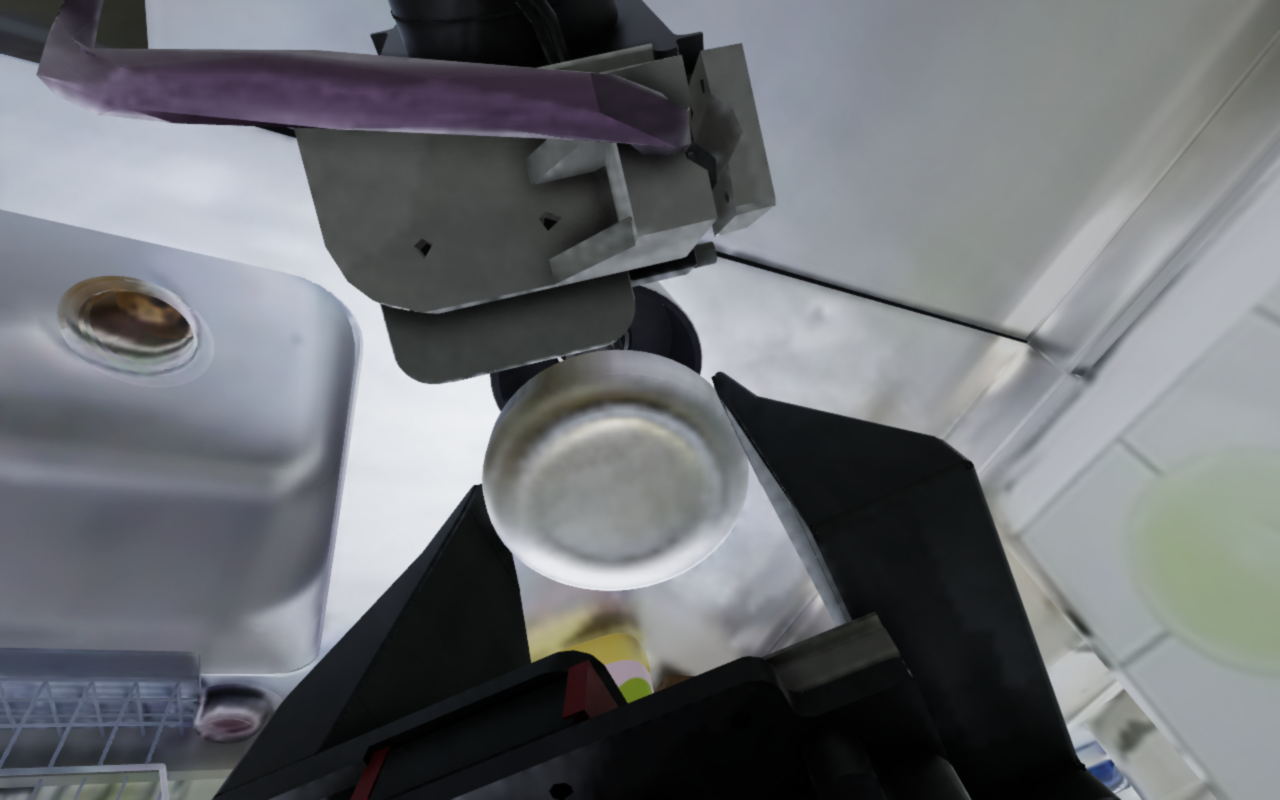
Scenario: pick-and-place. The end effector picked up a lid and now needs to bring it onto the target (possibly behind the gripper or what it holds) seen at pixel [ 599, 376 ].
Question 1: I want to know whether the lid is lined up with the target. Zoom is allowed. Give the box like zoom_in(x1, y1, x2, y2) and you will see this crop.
zoom_in(340, 180, 750, 590)
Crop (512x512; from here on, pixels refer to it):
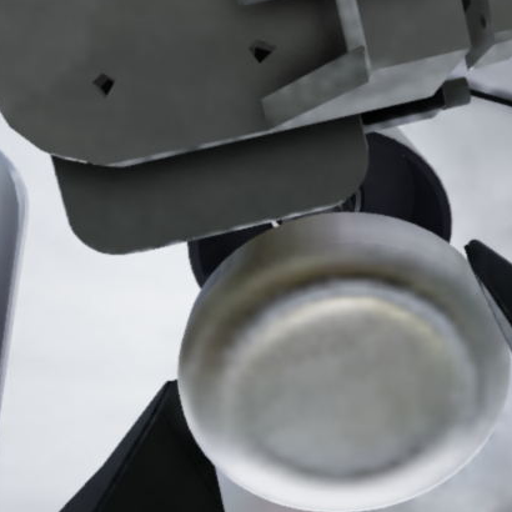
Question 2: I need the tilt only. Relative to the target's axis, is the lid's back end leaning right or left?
Left
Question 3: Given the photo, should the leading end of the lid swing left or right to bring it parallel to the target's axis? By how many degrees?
4 degrees left
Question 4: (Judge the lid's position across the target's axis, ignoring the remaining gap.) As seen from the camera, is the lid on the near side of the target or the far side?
far
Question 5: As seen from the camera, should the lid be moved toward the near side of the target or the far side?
near
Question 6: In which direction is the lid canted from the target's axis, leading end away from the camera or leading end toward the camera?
Away
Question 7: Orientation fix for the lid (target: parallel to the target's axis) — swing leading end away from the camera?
No
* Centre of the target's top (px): (324, 245)
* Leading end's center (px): (344, 357)
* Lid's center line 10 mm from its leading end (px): (347, 386)
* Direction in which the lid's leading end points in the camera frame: [-0.09, -0.47, 0.88]
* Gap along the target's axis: 32 mm
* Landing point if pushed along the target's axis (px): (323, 264)
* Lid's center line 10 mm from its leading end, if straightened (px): (353, 392)
